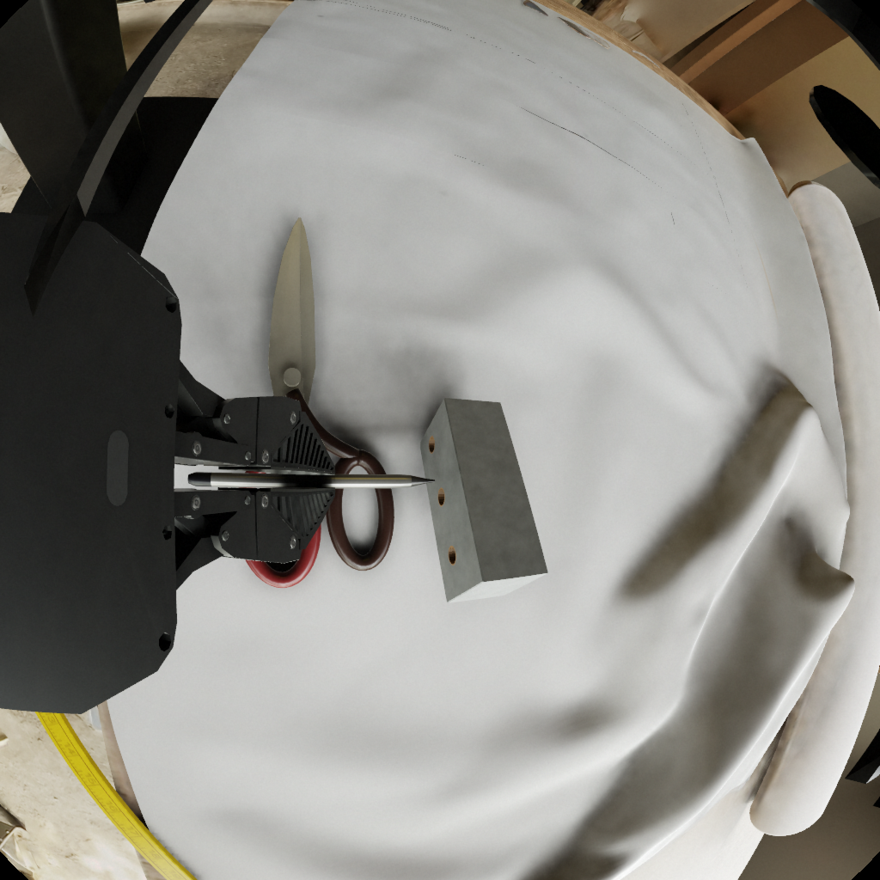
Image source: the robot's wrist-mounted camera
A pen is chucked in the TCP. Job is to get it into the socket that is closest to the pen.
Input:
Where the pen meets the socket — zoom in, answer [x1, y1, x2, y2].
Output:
[360, 430, 460, 530]
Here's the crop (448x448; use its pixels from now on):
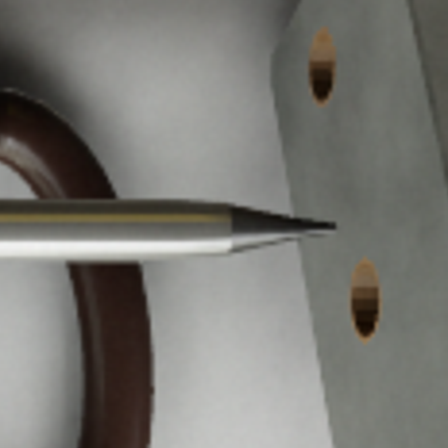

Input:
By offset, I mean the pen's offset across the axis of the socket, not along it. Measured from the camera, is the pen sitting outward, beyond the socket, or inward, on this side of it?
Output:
Outward

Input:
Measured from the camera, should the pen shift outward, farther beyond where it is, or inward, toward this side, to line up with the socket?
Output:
Inward

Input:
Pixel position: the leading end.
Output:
(337, 228)

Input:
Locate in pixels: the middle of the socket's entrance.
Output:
(364, 300)

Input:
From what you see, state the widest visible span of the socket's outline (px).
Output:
74

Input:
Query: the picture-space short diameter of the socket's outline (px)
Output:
27

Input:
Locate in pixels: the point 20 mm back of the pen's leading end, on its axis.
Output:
(175, 229)

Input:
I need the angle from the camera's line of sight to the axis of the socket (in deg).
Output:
68.6

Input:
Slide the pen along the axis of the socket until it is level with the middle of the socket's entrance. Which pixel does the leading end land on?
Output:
(351, 228)

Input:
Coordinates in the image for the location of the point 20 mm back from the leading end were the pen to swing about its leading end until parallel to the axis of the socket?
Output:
(178, 227)

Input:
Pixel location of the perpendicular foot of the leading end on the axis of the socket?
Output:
(350, 300)
